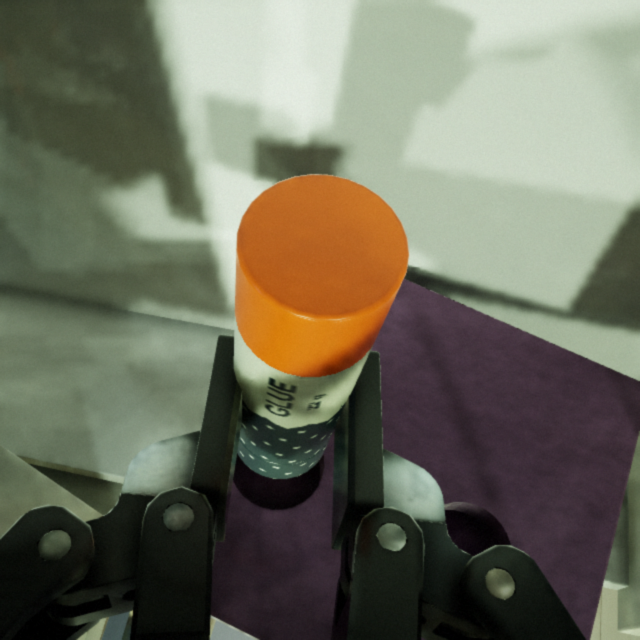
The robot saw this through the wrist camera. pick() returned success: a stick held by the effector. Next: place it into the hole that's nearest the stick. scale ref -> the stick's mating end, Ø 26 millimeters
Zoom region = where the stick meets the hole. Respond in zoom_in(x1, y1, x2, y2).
zoom_in(90, 250, 460, 620)
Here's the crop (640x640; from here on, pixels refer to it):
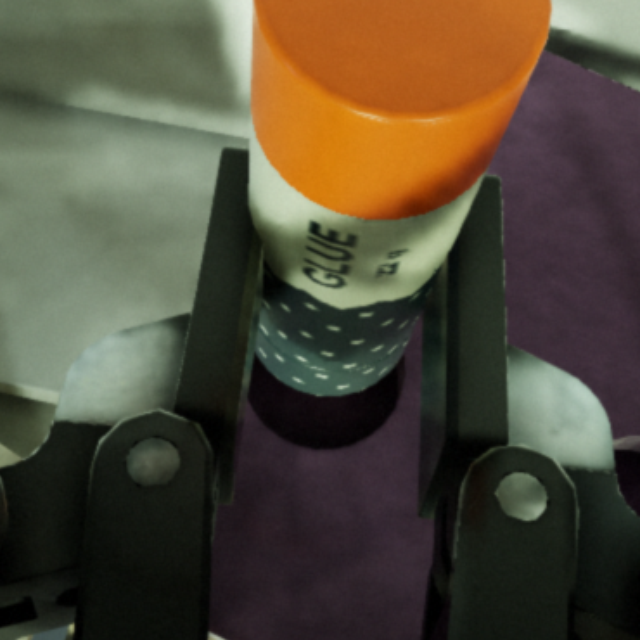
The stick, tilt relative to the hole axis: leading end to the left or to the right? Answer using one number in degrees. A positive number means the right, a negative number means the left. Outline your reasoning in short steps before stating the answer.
Leading end at x=329, y=314
50 mm back along its center line: x=353, y=187
If it were straight, that would be at x=348, y=192
The difference has a component of 4.7 px to the right
At about 8.41 px/mm, that's 4.7 / 8.41 = 0.6 mm
Its tail end leans asin(0.6 / 50) = 1° that way, so its leading end points to the left
=> -1
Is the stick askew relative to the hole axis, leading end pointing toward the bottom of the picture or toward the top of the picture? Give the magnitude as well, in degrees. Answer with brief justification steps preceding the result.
Leading end at x=329, y=314
50 mm back along its center line: x=353, y=187
If it were straight, that would be at x=348, y=192
The difference has a component of 4.9 px toward the top of the picture
At about 7.78 px/mm, that's 4.9 / 7.78 = 0.6 mm
Its tail end leans asin(0.6 / 50) = 1° that way, so its leading end points toward the bottom of the picture
=> Down, 1°
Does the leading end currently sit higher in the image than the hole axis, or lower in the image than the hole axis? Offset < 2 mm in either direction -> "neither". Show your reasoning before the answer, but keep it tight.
Leading end at x=329, y=314, hole at x=324, y=366
Gap along the axis ≈ 17.3 mm
Pushed straight in, it lands at x=325, y=344
Its miss has a component of 22.2 px toward the top of the picture
Scale that way ≈ 5.85 px/mm
Offset = 22.2 / 5.85 = 3.8 mm
=> Higher
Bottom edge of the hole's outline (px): x=321, y=450
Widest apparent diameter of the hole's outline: 163 px
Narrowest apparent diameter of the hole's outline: 159 px
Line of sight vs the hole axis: 14°
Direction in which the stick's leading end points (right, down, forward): [-0.11, 0.45, 0.89]
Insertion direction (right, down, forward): [-0.10, 0.44, 0.89]
